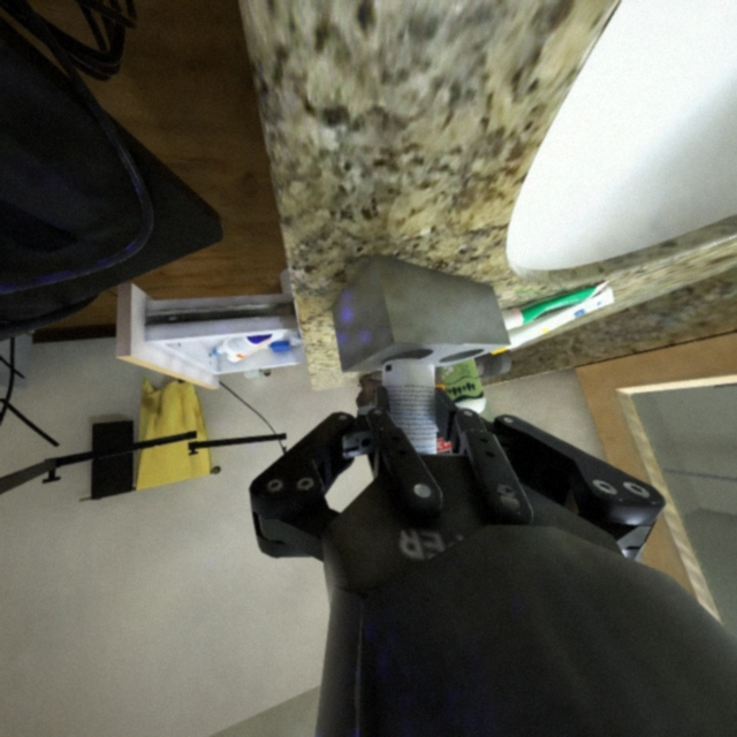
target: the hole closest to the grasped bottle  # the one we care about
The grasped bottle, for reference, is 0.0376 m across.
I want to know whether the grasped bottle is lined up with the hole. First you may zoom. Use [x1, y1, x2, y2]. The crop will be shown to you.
[340, 320, 460, 440]
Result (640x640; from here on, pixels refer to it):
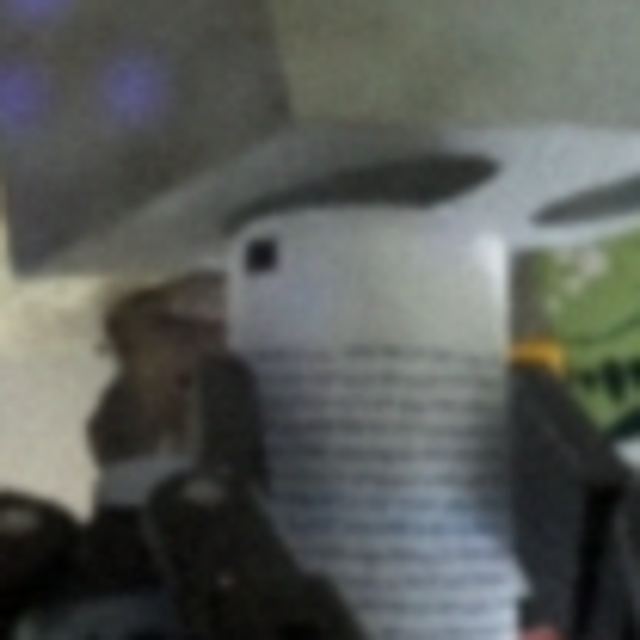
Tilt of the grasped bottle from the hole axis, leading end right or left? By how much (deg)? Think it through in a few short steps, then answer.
Leading end at (364, 228)
30 mm back along its center line: (366, 445)
If it were straight, that would be at (413, 441)
The difference has a component of 46.5 px left
At about 7.48 px/mm, that's 46.5 / 7.48 = 6.2 mm
Its back end leans asin(6.2 / 30) = 12° that way, so its leading end points right
Answer: right, 12°
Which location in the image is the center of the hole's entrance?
(357, 201)
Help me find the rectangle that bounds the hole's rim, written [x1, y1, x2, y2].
[218, 154, 500, 240]
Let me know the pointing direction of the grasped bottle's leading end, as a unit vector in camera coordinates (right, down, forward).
[0.02, -0.99, 0.17]
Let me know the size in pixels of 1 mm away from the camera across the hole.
1.4
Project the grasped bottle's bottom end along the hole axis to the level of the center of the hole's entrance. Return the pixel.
(357, 197)
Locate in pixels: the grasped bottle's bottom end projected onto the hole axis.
(364, 232)
